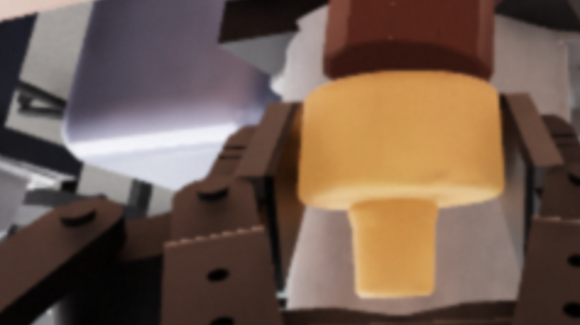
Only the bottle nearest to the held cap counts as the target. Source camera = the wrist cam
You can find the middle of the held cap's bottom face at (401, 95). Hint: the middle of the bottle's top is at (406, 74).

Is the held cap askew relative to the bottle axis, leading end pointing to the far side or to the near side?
near side
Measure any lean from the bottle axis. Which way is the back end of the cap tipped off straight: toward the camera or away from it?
The back end is tipped away from the camera.
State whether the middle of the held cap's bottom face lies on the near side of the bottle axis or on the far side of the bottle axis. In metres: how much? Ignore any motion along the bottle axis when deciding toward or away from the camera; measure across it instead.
far side, 0.0035 m
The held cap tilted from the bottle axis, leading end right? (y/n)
no
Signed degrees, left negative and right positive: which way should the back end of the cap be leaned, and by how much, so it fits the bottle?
-6°
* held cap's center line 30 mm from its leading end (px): (407, 245)
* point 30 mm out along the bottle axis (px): (396, 222)
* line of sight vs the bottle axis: 69 degrees
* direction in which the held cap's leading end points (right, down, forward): [-0.04, -0.95, 0.32]
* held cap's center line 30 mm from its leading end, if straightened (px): (390, 243)
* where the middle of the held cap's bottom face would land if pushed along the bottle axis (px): (402, 79)
